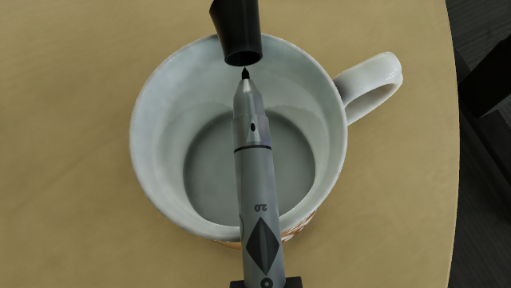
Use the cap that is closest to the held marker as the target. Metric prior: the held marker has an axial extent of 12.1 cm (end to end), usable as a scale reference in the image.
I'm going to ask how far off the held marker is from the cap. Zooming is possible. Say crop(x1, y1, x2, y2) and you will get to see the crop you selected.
crop(190, 20, 300, 130)
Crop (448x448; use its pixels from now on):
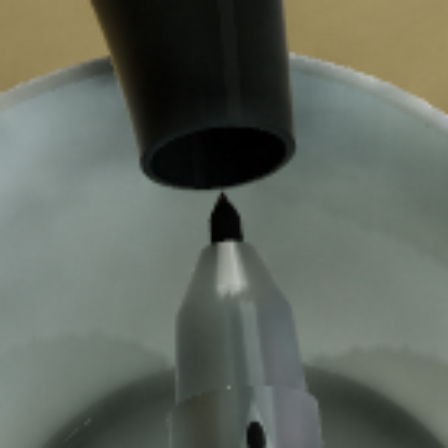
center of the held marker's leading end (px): (222, 190)
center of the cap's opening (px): (218, 157)
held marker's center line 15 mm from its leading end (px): (234, 326)
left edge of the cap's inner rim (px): (150, 165)
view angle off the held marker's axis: 64°
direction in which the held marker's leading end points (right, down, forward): [-0.09, -0.95, 0.28]
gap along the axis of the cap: 2.9 mm
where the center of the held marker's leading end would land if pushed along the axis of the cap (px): (219, 164)
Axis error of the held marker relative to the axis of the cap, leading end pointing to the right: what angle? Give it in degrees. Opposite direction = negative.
+1
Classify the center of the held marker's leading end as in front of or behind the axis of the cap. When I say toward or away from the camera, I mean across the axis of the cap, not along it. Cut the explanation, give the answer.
behind
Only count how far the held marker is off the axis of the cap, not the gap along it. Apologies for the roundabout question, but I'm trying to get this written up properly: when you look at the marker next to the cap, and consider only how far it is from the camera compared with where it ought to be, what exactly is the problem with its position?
It's too far from the camera
